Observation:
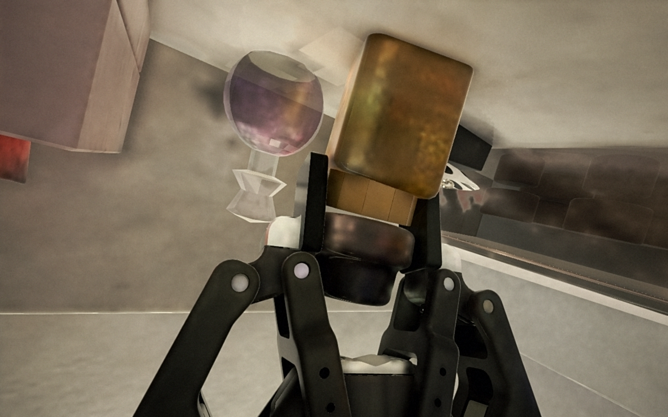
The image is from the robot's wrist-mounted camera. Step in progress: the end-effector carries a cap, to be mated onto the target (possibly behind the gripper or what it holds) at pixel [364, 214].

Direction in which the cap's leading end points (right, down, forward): [0.20, -0.97, 0.15]

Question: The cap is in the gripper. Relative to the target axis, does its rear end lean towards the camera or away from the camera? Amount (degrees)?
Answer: 10.1° towards

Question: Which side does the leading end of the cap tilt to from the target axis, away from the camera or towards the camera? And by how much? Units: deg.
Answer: 10.1° away
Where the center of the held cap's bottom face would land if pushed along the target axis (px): (362, 214)
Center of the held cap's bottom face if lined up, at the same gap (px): (362, 223)
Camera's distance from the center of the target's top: 13.2 cm
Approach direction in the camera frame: [0.24, -0.97, -0.03]
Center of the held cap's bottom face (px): (360, 222)
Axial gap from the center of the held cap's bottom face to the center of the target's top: 3.9 mm

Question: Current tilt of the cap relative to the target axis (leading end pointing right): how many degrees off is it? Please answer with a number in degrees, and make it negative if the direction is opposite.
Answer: -3.3
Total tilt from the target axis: 10.6°
